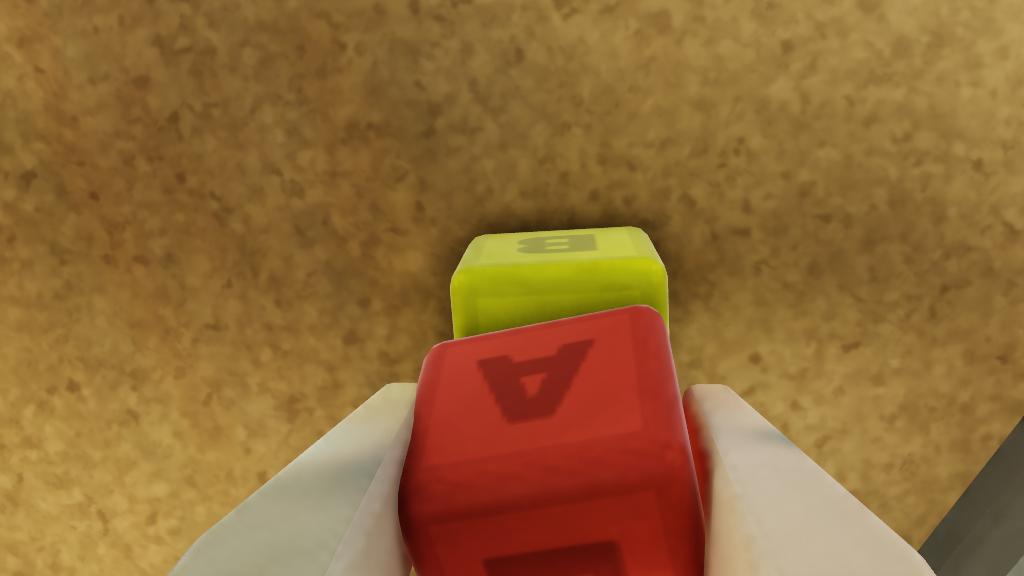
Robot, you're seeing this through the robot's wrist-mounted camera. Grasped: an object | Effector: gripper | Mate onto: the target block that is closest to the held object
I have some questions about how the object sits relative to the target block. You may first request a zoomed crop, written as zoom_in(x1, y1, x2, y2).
zoom_in(320, 136, 760, 576)
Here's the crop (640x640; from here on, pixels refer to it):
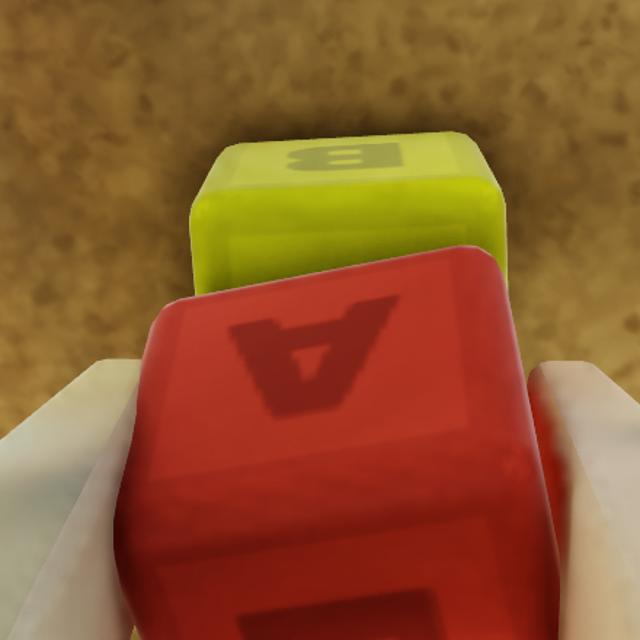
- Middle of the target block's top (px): (352, 343)
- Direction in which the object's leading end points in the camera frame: [0.06, -0.47, 0.88]
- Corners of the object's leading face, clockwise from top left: (155, 296), (487, 232), (542, 499), (242, 546)
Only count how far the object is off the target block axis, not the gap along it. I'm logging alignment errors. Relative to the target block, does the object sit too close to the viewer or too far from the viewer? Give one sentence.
It sits too far from the viewer.
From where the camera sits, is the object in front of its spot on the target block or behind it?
behind
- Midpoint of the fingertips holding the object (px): (342, 444)
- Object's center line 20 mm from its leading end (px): (355, 536)
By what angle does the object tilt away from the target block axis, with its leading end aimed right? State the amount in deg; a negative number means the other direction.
1
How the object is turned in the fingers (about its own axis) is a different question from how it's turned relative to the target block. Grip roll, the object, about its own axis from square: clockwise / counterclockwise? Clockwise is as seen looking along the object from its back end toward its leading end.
Counterclockwise
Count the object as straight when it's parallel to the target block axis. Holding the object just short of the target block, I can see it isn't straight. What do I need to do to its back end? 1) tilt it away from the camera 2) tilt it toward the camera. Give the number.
2
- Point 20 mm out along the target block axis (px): (353, 414)
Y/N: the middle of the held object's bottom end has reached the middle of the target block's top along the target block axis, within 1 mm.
No
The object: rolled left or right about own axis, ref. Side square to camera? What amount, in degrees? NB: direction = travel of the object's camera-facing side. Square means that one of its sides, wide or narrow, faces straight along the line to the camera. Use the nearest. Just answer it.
Left, 13°
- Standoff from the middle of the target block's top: 9 mm
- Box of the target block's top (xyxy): [193, 190, 506, 486]
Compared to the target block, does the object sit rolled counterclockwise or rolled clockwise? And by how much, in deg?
Counterclockwise, 10°
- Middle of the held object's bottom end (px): (355, 401)
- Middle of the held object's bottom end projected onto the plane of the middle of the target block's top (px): (355, 371)
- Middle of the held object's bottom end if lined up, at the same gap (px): (353, 372)
